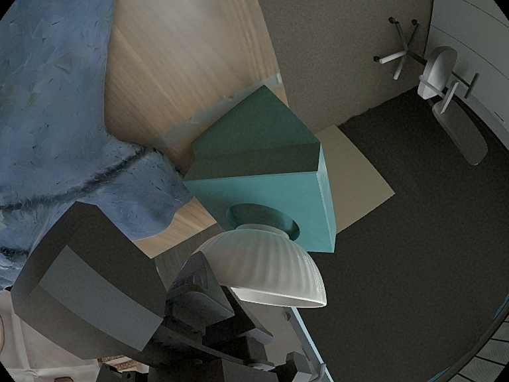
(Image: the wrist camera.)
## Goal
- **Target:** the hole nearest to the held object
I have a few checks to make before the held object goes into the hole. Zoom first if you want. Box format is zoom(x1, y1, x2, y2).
zoom(170, 160, 320, 310)
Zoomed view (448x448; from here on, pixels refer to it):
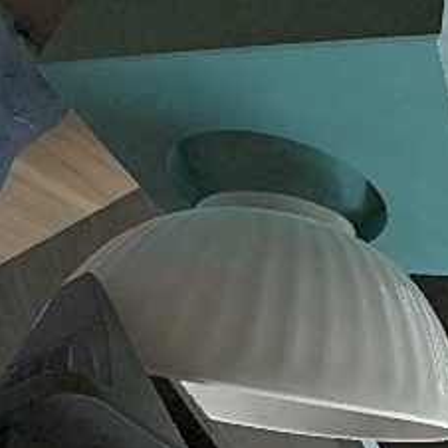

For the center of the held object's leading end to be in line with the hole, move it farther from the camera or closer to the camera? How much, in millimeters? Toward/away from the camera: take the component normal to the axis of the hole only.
Closer, 4 mm

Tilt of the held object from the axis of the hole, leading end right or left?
Left

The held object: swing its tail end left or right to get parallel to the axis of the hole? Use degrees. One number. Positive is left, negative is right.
6

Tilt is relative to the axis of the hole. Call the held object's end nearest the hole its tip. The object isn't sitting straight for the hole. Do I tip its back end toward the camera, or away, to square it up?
Toward

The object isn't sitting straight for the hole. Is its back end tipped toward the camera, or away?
Away

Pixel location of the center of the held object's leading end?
(274, 226)

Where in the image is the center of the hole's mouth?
(274, 199)

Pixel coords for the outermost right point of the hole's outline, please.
(383, 231)

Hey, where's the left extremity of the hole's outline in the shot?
(165, 165)

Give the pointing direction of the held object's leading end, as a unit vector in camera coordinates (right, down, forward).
[0.18, -0.82, 0.54]

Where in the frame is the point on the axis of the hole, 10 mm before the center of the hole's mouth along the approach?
(266, 224)

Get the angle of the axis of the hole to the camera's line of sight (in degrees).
63°

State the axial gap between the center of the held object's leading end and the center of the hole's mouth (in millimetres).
8 mm

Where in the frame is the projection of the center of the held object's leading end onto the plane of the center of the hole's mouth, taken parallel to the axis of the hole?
(280, 206)

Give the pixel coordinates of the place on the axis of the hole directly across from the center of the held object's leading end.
(267, 219)

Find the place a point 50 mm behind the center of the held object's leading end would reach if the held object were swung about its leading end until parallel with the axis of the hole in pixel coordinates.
(232, 362)

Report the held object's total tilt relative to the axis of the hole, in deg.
7°
